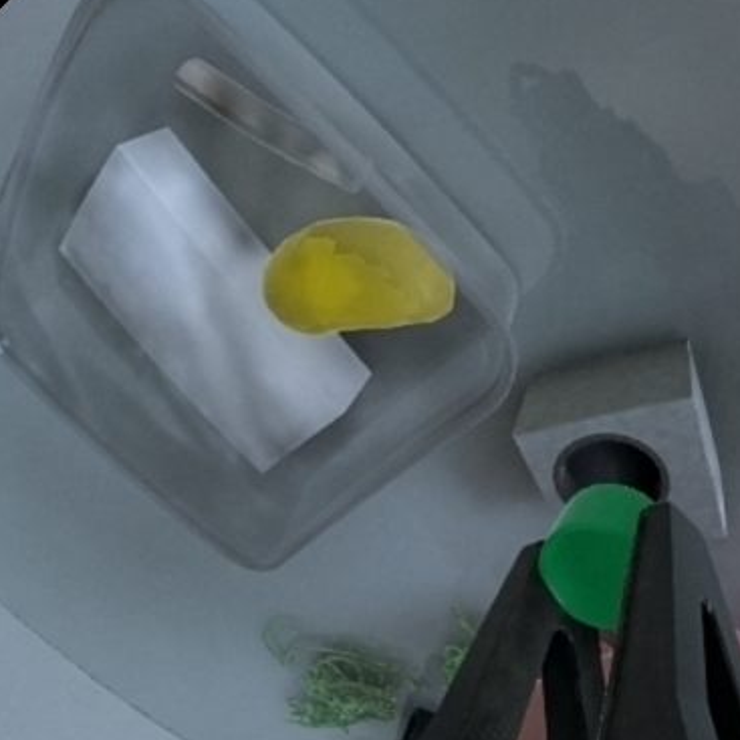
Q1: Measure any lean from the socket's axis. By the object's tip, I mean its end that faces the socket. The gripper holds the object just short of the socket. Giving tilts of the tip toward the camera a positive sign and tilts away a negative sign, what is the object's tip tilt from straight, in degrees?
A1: -10°
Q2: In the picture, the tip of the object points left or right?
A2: right
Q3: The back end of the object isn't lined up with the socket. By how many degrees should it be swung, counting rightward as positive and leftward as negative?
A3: +12°
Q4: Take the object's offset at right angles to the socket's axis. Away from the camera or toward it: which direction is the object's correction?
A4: Away from the camera.
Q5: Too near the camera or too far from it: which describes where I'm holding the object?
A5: Too near the camera.
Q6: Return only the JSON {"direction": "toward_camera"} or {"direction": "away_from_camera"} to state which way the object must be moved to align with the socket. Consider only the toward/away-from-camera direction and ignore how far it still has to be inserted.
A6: {"direction": "away_from_camera"}
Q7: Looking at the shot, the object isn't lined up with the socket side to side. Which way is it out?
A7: Right
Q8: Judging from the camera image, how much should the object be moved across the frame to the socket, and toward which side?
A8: 2 mm toward the left
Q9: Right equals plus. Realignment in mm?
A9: -2 mm
